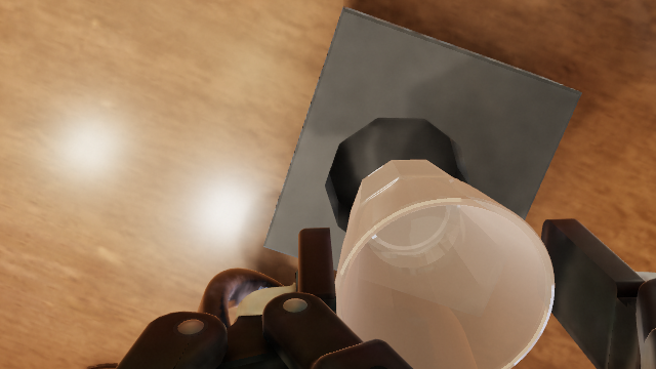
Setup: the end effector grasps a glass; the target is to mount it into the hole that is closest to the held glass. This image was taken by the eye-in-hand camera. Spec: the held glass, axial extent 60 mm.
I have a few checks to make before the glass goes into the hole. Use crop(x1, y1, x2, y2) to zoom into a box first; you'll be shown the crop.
crop(290, 59, 600, 369)
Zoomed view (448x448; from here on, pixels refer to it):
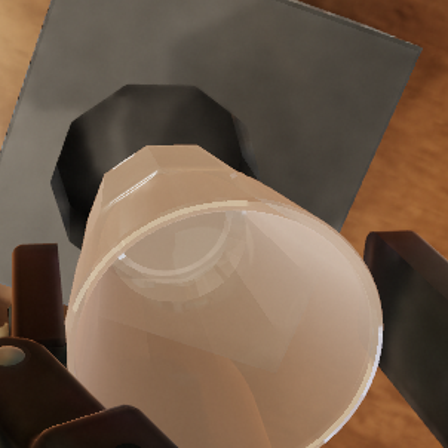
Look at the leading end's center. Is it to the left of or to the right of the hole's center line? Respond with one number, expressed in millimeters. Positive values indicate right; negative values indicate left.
0
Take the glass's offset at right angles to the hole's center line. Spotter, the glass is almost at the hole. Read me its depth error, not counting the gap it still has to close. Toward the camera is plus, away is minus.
-7 mm
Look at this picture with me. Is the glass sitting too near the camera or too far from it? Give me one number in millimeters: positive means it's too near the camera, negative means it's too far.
-7 mm
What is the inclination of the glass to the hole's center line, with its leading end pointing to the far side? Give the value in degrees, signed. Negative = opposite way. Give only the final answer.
-5
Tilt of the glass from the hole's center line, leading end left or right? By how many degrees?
left, 3°
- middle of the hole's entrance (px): (156, 184)
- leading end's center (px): (167, 216)
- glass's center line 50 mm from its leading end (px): (212, 323)
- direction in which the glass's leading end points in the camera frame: [-0.05, -0.34, 0.94]
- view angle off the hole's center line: 17°
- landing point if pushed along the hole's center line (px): (165, 210)
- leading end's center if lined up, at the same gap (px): (157, 189)
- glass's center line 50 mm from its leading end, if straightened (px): (193, 304)
